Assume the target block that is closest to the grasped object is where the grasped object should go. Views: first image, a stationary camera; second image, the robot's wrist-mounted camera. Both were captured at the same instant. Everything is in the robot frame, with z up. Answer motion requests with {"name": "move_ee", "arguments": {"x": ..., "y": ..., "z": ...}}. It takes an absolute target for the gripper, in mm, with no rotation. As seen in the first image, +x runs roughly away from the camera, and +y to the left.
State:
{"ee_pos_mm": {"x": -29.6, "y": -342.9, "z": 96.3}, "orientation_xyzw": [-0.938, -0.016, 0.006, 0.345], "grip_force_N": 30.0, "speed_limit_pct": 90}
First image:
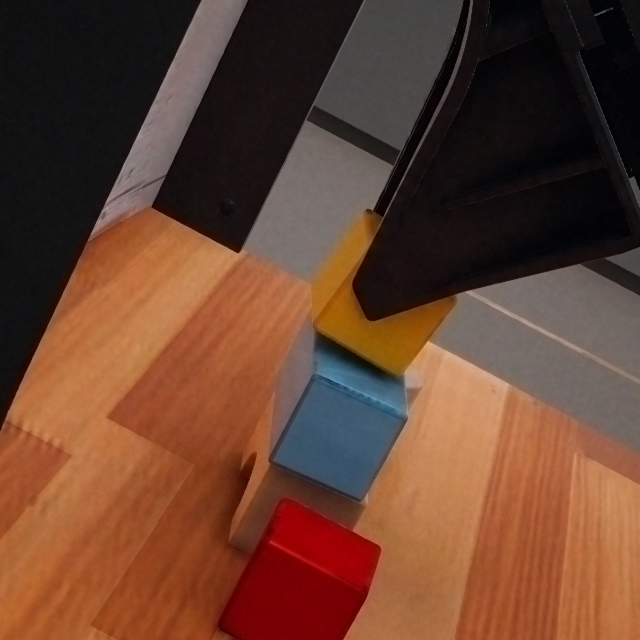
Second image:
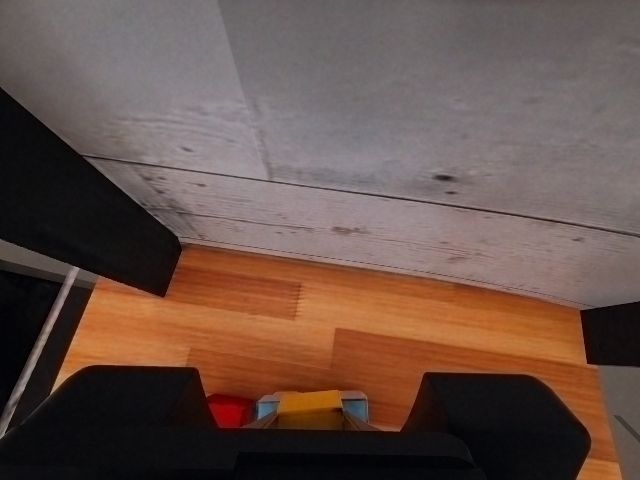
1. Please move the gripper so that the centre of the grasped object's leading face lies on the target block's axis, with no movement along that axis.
{"name": "move_ee", "arguments": {"x": -29.7, "y": -347.8, "z": 96.3}}
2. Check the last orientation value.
[-0.938, -0.016, 0.006, 0.345]
